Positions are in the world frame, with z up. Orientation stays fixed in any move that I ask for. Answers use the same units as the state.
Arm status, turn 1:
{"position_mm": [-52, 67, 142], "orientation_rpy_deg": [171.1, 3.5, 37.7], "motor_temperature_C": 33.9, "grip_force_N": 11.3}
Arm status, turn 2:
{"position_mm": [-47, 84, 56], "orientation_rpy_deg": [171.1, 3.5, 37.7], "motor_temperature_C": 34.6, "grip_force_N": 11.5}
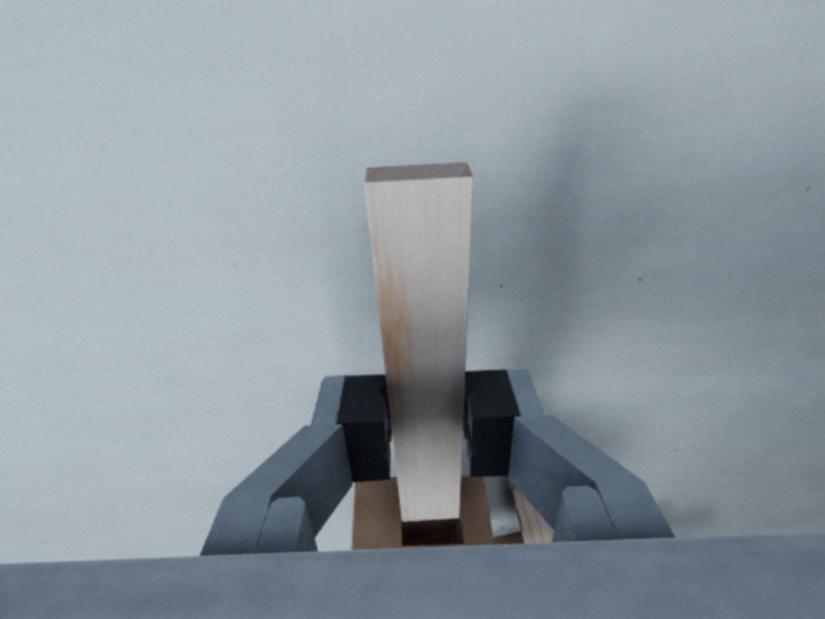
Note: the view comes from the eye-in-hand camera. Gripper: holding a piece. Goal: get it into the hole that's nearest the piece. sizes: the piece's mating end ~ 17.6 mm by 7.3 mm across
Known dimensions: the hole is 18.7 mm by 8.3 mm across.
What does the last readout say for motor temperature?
34.6 C
